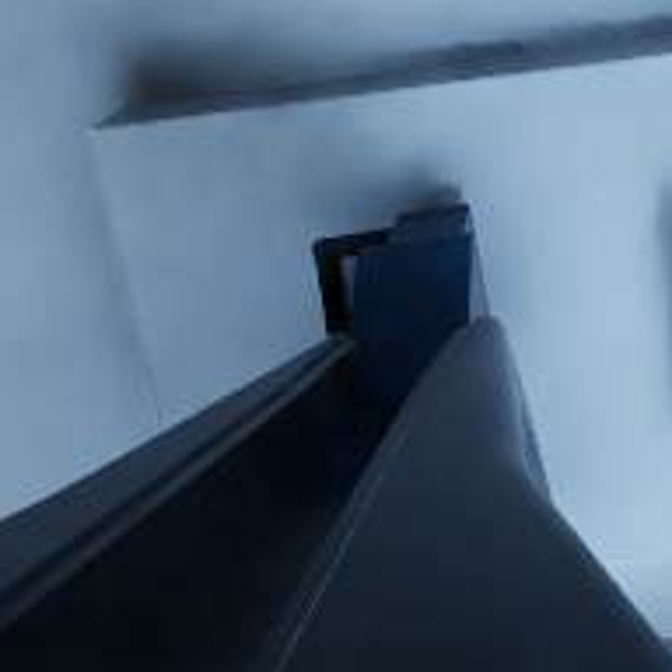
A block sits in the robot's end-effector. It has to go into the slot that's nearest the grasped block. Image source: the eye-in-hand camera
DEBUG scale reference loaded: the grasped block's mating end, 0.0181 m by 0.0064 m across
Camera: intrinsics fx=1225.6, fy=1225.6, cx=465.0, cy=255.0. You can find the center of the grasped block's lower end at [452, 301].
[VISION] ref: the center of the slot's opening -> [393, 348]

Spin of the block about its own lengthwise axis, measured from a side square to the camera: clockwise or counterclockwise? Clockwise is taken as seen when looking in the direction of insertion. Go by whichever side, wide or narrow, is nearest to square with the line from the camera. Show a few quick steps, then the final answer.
Across its leading end, its midline runs from [417, 306] to [487, 297]
Square to the camera, that would run from [417, 294] to [487, 309]
So it's rolled about 22° counterclockwise
Answer: Counterclockwise
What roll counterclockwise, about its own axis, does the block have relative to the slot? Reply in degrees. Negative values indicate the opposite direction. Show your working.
Across its leading end, its midline runs from [417, 306] to [487, 297]
Matched to the slot, that would run from [417, 305] to [487, 298]
So it's rolled about 1° counterclockwise
Answer: +1
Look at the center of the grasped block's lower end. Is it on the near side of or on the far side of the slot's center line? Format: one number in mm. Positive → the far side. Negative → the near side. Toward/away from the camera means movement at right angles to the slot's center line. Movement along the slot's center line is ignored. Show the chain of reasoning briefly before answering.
Leading end at [452, 301], slot at [393, 348]
Gap along the axis ≈ 3.4 mm
Pushed straight in, it lands at [456, 287]
Its miss has a component of 78.3 px to the near side
Scale that way ≈ 9.8 px/mm
Offset = 78.3 / 9.8 = 8.0 mm
Answer: -8.0
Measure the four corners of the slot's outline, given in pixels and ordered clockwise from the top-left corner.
[336, 257], [416, 248], [448, 436], [373, 442]
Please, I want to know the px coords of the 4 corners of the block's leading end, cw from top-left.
[397, 213], [469, 203], [504, 385], [436, 393]
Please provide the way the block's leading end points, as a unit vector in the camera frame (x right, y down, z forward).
[0.09, -0.41, 0.91]
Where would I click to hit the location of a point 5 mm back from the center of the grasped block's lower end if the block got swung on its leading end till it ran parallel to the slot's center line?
[445, 323]
